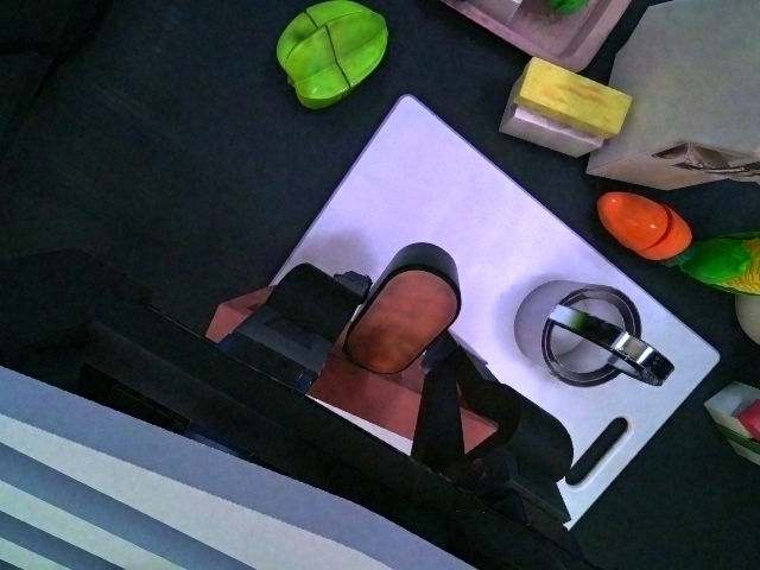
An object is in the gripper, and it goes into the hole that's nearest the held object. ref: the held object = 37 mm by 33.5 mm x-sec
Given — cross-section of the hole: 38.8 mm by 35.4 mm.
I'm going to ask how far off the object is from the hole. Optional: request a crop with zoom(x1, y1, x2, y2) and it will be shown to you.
zoom(290, 190, 490, 390)
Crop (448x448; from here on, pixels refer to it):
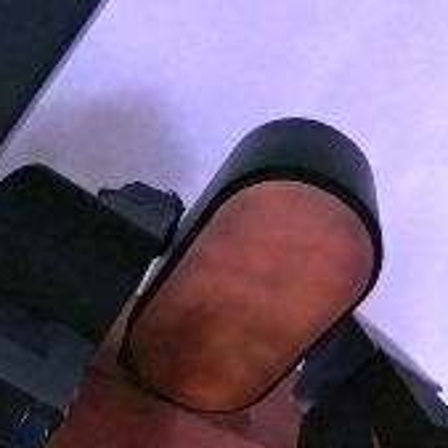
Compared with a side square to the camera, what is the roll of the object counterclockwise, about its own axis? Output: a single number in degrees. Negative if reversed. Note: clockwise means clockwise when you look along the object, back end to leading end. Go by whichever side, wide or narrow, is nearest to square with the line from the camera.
14
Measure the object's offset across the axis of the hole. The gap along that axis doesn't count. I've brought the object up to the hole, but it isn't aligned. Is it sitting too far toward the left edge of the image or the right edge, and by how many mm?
The left edge, 3.1 mm
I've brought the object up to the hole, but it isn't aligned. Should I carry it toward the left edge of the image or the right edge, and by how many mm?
The right edge, 3.1 mm
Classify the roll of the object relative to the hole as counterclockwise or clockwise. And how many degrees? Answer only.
3 degrees clockwise
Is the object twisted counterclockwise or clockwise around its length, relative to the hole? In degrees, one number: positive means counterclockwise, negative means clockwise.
-3
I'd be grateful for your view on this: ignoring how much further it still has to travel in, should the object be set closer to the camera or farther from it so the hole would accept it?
farther
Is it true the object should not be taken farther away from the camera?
No
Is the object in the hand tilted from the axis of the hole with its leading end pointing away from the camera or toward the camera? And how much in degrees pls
23 degrees away
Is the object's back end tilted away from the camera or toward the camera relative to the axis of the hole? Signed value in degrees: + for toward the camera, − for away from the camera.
23
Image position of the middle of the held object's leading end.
[178, 354]
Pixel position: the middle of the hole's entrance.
[183, 369]
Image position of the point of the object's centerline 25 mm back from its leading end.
[229, 293]
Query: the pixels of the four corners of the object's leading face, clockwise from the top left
[170, 301], [214, 330], [189, 416], [135, 382]
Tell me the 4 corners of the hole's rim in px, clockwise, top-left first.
[127, 320], [237, 372], [252, 428], [115, 364]
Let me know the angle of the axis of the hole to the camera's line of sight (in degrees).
71
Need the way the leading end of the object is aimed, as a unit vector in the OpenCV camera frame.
[-0.51, 0.71, 0.48]
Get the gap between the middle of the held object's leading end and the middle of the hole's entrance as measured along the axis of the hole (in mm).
6.7
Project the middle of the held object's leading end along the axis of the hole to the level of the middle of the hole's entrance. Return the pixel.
[167, 376]
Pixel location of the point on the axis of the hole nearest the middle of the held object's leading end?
[194, 348]
